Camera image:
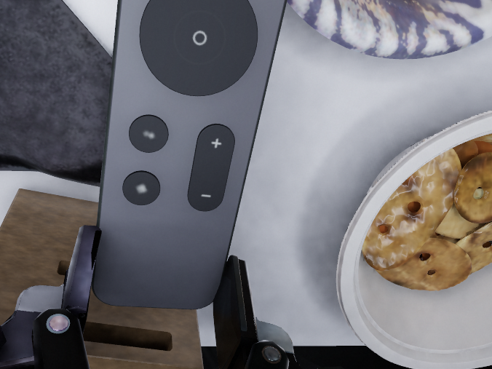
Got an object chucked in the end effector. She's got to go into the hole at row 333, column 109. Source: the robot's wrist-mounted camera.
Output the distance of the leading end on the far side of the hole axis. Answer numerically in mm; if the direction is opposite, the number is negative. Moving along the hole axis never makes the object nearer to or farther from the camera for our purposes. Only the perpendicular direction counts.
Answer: 2
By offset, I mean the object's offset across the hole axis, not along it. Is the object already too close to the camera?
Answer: No
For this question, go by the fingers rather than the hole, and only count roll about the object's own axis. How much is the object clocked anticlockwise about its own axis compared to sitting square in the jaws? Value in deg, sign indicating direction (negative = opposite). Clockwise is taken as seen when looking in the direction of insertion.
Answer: 2
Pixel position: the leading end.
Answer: (152, 303)
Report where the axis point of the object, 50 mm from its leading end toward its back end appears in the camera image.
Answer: (172, 183)
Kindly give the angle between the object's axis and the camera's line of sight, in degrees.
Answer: 52 deg
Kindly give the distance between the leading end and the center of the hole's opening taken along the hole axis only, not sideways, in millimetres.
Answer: 17 mm
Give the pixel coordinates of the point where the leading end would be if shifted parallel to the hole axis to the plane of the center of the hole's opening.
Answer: (143, 337)
